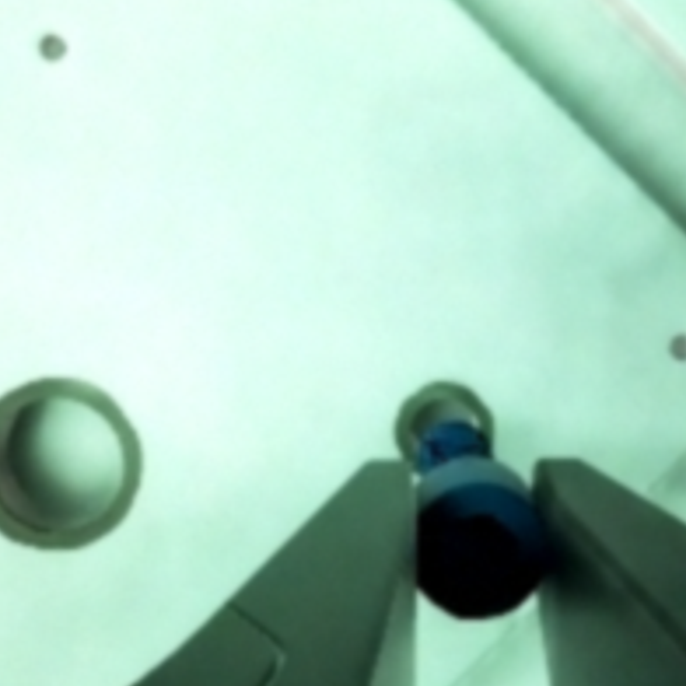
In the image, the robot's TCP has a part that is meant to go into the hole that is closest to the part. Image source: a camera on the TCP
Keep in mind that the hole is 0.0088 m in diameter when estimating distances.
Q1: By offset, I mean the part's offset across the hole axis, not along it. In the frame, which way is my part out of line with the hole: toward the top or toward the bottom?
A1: top
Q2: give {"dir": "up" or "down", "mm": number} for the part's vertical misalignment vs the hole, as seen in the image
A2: {"dir": "up", "mm": 2.0}
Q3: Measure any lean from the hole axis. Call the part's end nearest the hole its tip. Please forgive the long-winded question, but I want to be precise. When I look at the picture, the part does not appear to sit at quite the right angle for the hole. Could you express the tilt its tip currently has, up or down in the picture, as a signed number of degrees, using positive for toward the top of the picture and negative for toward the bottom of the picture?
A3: +4°
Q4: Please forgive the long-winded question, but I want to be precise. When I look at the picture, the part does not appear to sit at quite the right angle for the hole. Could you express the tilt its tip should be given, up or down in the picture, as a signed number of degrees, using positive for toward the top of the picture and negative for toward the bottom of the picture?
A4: -4°
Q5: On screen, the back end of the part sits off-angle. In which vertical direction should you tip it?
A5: Up
